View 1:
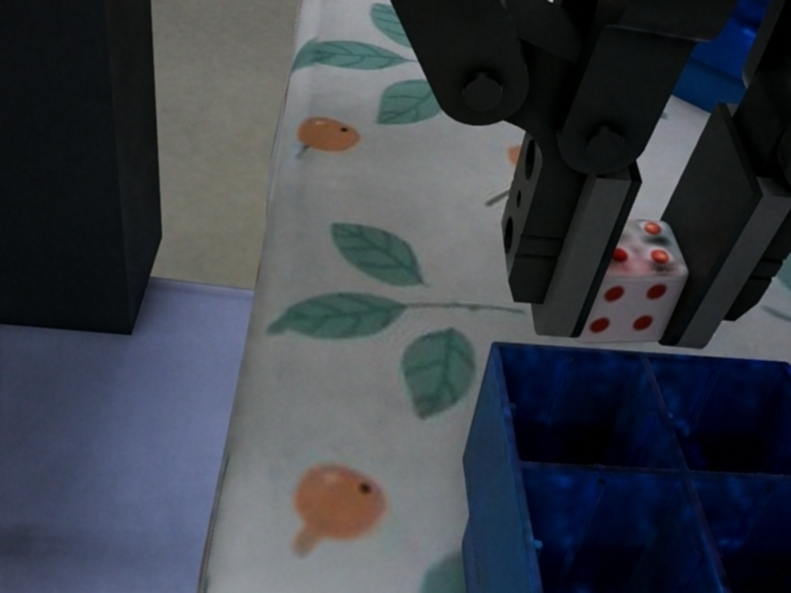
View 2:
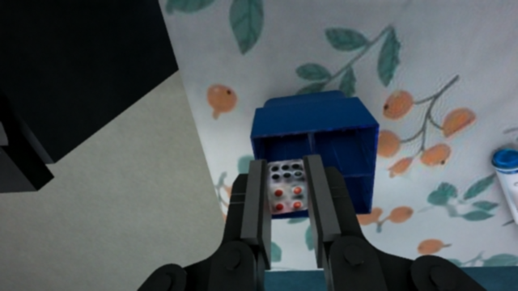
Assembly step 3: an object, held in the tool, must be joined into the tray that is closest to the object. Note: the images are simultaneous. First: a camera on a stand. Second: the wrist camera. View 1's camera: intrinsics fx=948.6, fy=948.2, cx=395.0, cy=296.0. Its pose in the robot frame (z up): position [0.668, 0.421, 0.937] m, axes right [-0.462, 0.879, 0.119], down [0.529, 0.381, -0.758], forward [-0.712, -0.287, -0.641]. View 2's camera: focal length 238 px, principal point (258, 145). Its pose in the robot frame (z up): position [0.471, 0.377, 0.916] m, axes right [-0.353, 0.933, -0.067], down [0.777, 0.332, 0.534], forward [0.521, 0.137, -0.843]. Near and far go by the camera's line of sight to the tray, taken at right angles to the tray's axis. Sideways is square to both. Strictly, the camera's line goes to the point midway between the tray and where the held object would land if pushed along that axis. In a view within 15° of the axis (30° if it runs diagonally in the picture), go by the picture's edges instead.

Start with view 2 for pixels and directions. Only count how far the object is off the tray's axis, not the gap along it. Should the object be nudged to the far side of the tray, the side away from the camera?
Yes
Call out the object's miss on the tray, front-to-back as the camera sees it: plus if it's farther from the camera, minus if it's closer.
-4.5 mm
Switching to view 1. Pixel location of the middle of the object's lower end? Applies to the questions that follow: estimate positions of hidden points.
(608, 317)
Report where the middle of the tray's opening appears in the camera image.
(585, 404)
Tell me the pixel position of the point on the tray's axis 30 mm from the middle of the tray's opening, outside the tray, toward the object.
(630, 279)
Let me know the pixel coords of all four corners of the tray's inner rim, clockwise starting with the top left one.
(499, 345), (642, 354), (680, 469), (519, 461)
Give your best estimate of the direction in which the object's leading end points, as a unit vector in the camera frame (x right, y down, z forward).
[-0.13, 0.75, 0.65]
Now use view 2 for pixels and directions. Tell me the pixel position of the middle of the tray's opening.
(284, 159)
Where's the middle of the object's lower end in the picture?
(286, 174)
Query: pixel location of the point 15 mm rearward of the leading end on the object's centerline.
(287, 198)
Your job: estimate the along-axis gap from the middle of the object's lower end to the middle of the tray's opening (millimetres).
17.8 mm
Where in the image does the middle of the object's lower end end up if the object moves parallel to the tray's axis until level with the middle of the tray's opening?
(285, 152)
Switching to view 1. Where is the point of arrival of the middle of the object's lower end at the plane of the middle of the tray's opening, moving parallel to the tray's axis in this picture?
(583, 387)
